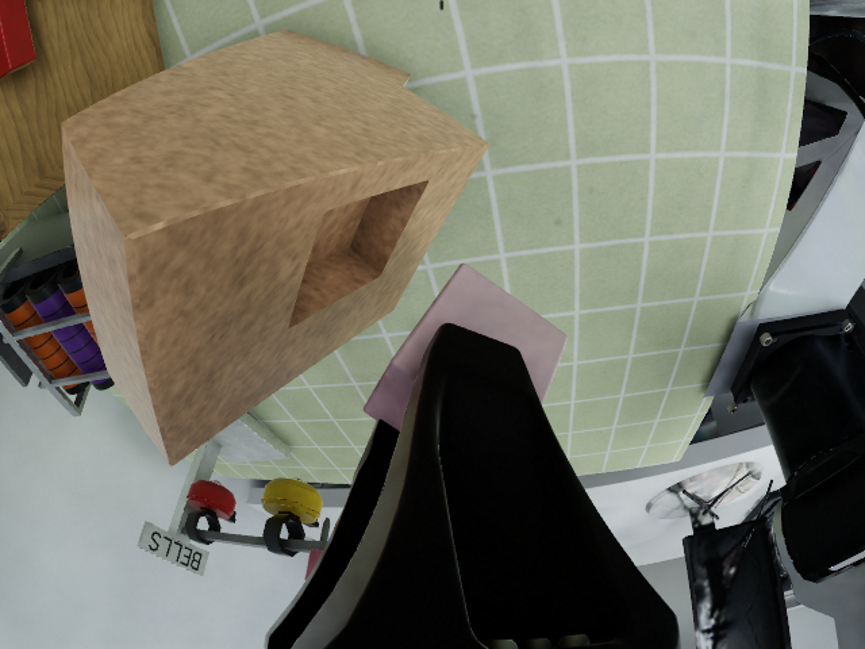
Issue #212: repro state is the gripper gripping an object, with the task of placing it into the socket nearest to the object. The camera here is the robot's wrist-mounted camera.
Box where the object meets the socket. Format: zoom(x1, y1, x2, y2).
zoom(180, 90, 510, 420)
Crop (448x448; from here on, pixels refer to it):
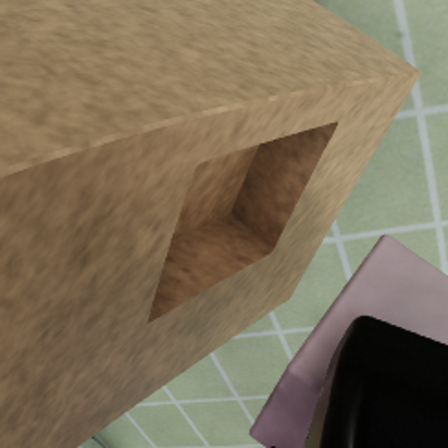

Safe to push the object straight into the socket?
No. Swing the object's rear end 7.6 degrees toward the bottom of the picture and 7.8 degrees to the near side, pivoting on its leading end. Roll it 13.0 degrees clockwise, as seen from its rear end. Shift the object 8 mm toward the top of the picture and 5 mm to the near side. Then guide it straight in.

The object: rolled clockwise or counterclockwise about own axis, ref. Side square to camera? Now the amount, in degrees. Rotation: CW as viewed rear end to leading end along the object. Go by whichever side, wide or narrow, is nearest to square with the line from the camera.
32.3 degrees clockwise
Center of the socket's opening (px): [243, 218]
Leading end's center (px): [312, 337]
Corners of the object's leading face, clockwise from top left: [385, 229], [329, 317], [245, 435], [285, 367]
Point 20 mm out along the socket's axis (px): [319, 286]
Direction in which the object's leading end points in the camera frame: [-0.82, -0.57, 0.00]
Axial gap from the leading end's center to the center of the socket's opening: 25 mm
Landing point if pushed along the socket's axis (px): [223, 255]
